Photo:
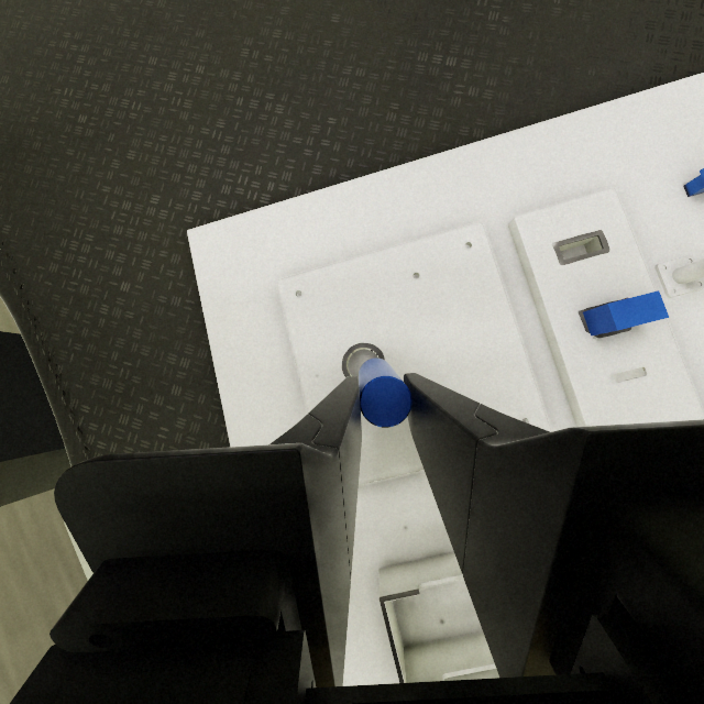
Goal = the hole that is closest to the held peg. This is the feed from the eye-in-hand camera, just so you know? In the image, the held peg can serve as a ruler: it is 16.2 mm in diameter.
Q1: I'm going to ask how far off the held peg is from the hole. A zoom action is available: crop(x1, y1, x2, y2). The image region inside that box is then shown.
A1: crop(320, 320, 440, 440)
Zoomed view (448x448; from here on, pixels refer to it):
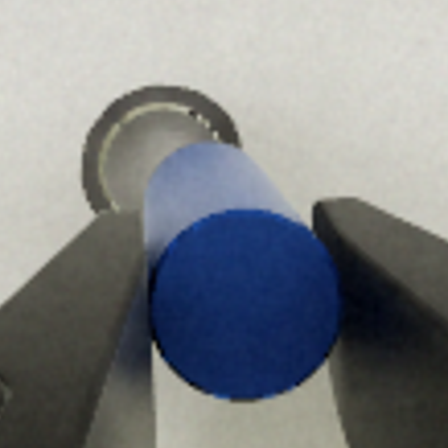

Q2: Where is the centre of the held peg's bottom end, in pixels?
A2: (208, 205)

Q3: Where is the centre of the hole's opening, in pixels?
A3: (161, 166)

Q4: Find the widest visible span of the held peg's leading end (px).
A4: 130 px

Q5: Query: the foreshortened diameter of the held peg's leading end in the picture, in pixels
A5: 127 px

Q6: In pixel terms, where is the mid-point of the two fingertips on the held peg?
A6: (217, 259)

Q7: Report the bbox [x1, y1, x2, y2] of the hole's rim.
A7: [98, 102, 225, 230]

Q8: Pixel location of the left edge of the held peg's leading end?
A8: (143, 206)

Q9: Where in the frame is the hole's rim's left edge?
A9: (97, 166)

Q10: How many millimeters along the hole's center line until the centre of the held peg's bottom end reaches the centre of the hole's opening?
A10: Unclear from nearly end-on: probably 0 to 14 mm. A side view would settle it.

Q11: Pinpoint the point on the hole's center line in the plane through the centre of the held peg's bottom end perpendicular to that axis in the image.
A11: (157, 162)

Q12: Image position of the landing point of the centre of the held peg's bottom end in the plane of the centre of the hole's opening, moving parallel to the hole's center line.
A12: (209, 206)

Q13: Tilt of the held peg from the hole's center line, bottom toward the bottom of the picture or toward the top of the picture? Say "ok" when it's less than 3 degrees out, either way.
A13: up

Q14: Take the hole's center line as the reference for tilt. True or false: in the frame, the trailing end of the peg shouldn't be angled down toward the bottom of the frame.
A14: True

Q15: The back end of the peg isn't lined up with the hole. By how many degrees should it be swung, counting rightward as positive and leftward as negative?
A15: -4°

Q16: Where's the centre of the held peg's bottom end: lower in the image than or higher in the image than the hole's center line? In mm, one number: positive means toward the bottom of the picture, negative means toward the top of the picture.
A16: 5.4

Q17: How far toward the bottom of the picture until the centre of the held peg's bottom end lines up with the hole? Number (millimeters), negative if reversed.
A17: -5.4

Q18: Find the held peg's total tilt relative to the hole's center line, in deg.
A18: 12 degrees

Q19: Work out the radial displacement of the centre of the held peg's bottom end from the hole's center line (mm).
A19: 8.3 mm
